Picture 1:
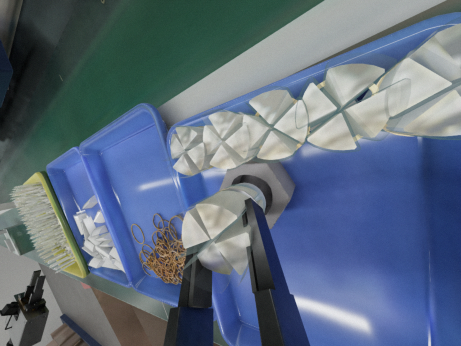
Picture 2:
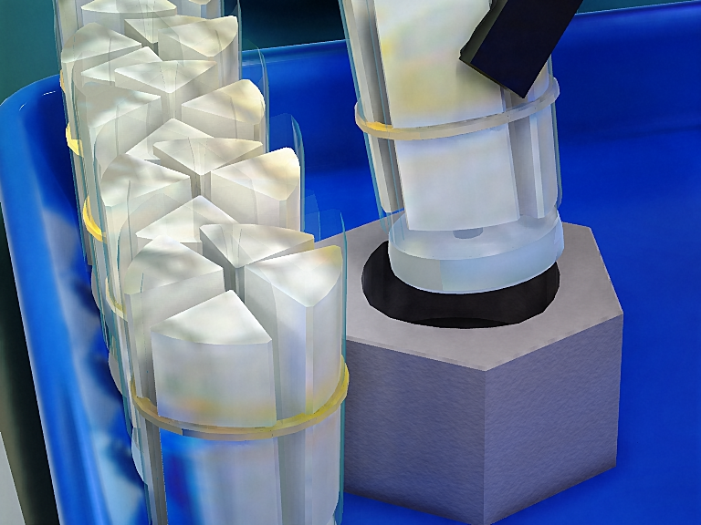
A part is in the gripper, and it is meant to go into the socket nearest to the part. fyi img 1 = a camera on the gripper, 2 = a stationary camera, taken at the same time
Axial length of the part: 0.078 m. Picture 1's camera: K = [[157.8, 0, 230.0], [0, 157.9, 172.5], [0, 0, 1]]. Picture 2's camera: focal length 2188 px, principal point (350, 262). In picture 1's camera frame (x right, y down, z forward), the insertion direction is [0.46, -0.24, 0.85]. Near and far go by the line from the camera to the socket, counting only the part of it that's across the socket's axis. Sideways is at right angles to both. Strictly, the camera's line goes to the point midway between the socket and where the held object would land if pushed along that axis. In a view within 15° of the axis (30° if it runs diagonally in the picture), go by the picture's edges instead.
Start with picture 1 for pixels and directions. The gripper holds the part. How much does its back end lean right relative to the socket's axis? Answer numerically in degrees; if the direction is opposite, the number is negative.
1

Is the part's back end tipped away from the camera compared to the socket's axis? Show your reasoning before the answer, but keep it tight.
If it were straight, the part would be seen about 33° from end-on
It's seen about 23° from end-on
Its back end leans 33 - 23 = 10° towards the camera, so its leading end points away from the camera
Final answer: No

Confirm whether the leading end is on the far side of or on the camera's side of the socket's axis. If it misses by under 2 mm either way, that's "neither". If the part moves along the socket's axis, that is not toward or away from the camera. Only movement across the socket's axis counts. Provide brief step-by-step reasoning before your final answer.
Picture 1: leading end at (246, 201), socket at (249, 196)
Picture 2: leading end at (478, 259), socket at (460, 276)
Let g be the gap along the axis, d the offset away from picture 1's camera, and s the offset to the right in picture 1
s ≈ 0.8 mm
In picture 1 it looks 5.9 mm out along the axis: 0.51 g + 0.86 d = 5.9
In picture 2 it looks 3.5 mm out along the axis: 0.86 g - 0.3 d + 0.41 s = 3.5
Solving: g = 5.0 mm, d = 3.9 mm
Final answer: Far side

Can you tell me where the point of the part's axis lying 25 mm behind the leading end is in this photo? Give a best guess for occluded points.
(237, 211)

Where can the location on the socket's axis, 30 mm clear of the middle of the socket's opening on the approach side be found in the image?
(236, 210)

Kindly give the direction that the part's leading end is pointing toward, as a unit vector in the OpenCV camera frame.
[0.34, -0.13, 0.93]

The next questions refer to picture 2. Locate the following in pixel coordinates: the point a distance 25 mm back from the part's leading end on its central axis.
(463, 148)

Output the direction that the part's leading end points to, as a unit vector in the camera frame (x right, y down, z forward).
[0.15, 0.91, 0.38]

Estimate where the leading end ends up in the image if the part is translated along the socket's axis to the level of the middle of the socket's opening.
(477, 280)

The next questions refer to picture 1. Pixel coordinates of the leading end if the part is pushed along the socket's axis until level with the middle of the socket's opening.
(248, 199)

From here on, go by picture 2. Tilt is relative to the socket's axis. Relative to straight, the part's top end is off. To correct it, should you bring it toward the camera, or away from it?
toward

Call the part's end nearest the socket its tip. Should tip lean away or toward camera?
away

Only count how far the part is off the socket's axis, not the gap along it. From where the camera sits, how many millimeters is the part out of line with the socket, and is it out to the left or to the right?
3.7 mm, to the right
